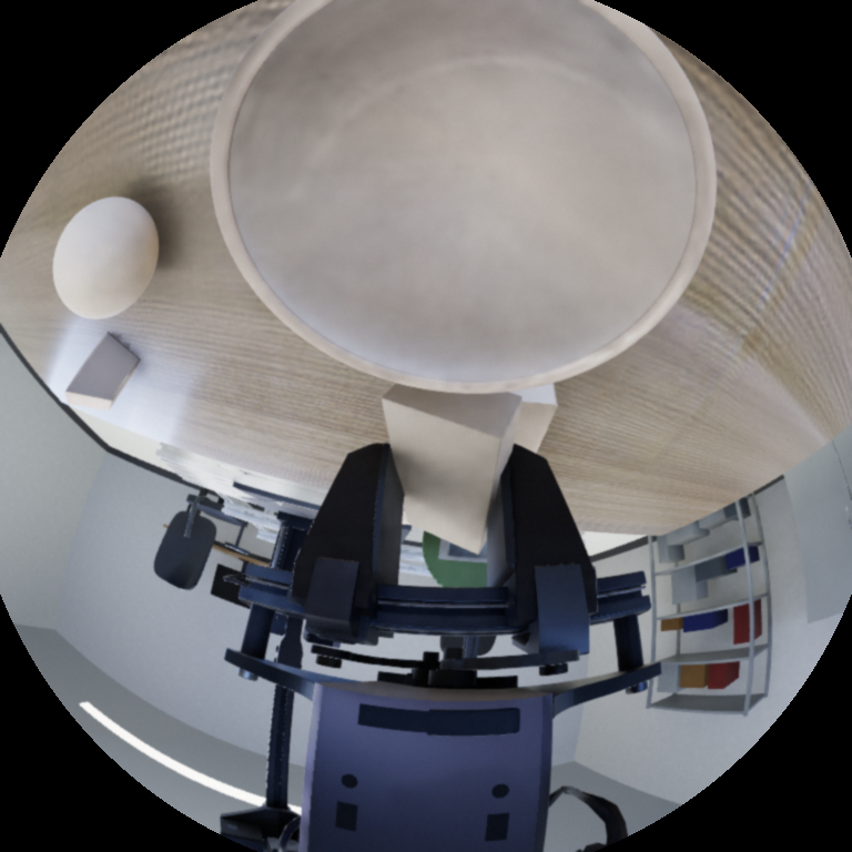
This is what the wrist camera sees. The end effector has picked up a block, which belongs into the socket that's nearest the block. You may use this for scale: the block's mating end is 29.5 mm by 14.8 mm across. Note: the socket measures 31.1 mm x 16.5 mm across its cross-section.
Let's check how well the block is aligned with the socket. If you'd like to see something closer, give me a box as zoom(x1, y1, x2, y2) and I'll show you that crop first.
zoom(320, 410, 570, 660)
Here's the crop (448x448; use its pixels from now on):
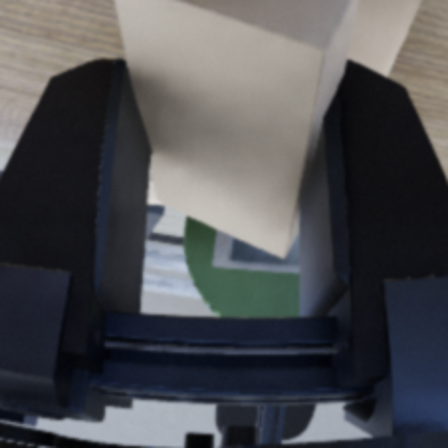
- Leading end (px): (235, 202)
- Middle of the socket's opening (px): (288, 235)
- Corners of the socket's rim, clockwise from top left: (233, 202), (346, 209), (344, 268), (227, 260)
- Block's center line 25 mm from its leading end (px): (235, 134)

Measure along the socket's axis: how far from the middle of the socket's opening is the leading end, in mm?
Hard to tell from nearly end-on: probably 22 to 38 mm. A side view would settle it.
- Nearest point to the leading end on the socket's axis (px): (300, 197)
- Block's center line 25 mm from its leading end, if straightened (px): (233, 160)
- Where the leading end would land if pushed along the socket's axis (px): (237, 238)

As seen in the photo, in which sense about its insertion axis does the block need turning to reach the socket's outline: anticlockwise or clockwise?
anticlockwise

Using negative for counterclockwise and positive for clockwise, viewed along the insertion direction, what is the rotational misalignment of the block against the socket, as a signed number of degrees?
+21°

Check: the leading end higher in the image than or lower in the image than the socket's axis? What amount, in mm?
0.3 mm lower

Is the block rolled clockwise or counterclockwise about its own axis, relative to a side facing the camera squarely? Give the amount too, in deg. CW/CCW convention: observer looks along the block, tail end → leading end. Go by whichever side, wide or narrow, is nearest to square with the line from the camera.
27 degrees clockwise

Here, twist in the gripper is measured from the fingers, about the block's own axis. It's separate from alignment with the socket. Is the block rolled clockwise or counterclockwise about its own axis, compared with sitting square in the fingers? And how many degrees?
26 degrees clockwise

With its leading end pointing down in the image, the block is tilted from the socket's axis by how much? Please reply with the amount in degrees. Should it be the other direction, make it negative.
12

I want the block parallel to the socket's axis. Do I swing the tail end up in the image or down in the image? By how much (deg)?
12 degrees down
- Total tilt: 12 degrees
